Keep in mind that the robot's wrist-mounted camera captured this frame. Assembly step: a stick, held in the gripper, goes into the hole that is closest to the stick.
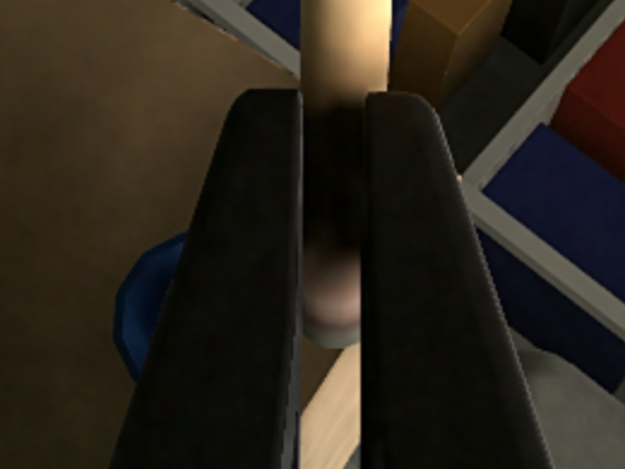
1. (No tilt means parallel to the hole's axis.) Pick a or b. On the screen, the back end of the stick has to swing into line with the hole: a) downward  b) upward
a
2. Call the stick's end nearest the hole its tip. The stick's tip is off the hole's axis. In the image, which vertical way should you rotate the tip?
Up
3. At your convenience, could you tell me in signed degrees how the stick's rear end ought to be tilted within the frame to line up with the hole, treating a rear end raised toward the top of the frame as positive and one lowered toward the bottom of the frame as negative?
-24°
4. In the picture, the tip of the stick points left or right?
left
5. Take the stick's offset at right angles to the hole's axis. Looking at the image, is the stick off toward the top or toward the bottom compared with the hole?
It's off toward the bottom of the image.
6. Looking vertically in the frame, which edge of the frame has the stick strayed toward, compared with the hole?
The bottom edge
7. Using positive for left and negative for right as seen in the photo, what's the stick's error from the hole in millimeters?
-8.3 mm
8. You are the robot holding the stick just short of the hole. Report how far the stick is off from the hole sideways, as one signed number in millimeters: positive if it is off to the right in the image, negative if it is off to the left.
+8.3 mm
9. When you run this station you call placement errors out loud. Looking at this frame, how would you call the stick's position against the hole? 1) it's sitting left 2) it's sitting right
2
